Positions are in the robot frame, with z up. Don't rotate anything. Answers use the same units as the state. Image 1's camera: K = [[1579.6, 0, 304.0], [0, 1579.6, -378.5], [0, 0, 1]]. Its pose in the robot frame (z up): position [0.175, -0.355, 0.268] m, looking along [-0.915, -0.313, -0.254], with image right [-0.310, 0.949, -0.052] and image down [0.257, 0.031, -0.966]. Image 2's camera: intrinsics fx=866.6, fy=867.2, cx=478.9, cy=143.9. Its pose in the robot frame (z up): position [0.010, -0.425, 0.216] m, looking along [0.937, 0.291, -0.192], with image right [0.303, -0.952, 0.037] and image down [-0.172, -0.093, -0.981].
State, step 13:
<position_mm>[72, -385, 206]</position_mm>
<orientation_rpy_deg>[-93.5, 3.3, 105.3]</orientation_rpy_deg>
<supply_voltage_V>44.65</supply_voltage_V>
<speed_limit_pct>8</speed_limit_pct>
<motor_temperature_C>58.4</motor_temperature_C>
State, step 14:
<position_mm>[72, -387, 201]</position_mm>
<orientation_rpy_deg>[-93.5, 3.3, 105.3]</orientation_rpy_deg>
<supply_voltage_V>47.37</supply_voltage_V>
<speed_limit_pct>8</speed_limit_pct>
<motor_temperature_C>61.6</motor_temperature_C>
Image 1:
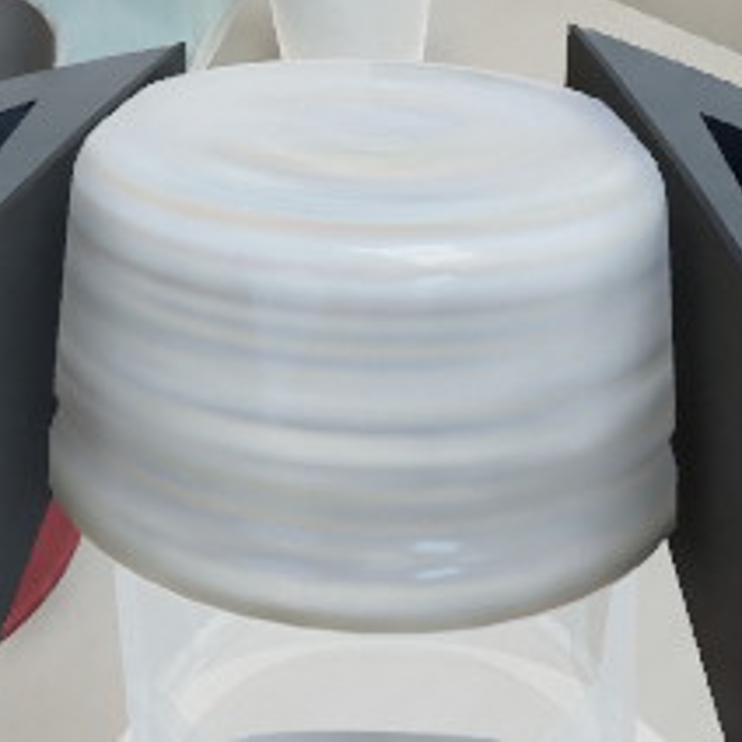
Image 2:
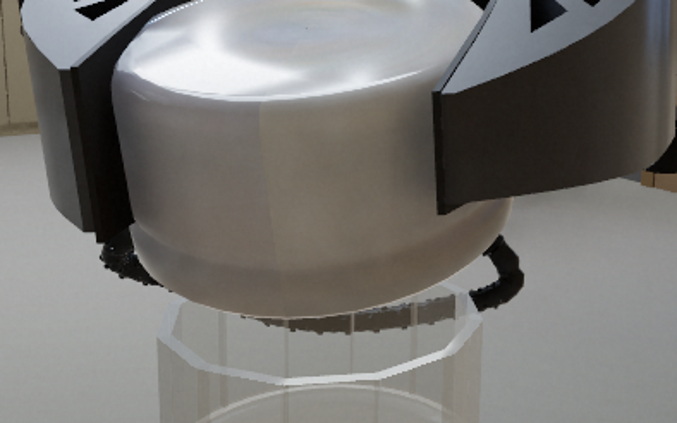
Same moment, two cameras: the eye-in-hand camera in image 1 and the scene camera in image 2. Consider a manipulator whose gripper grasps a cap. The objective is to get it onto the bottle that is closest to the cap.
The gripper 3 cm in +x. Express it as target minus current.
[30, 0, 0]

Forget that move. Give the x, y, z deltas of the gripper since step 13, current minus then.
[0, -2, -5]
